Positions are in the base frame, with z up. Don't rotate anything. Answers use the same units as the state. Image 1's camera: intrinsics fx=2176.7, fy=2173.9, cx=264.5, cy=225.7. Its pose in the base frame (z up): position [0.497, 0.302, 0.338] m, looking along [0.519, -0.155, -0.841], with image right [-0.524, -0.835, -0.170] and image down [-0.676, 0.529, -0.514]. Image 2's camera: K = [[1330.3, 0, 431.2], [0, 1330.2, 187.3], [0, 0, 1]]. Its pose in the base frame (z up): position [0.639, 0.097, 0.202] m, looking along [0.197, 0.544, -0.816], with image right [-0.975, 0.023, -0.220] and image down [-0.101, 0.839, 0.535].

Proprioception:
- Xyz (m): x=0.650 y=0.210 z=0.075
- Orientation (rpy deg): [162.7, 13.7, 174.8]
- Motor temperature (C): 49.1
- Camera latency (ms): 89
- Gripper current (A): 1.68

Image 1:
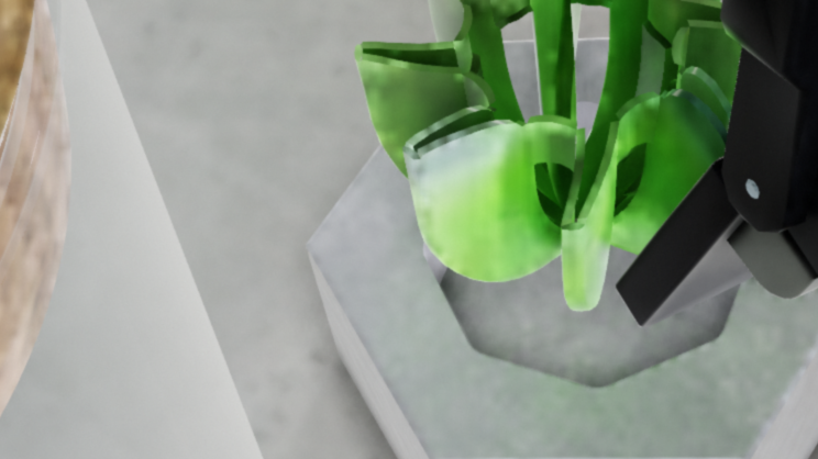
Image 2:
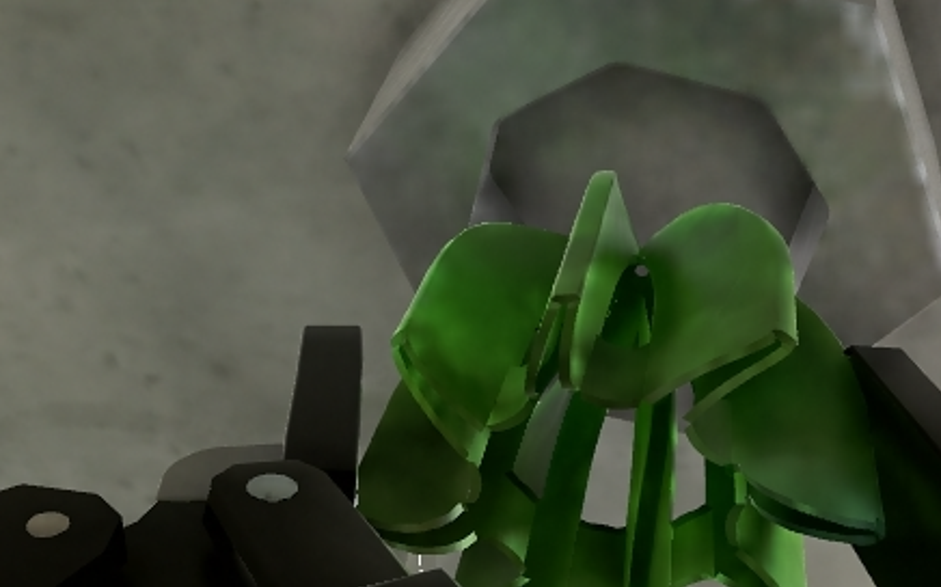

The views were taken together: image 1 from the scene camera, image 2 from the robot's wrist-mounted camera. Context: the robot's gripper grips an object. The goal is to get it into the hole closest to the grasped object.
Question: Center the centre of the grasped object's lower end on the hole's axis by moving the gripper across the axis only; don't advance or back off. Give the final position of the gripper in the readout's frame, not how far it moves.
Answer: x=0.651 y=0.207 z=0.075
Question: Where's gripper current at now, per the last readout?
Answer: 1.68 A
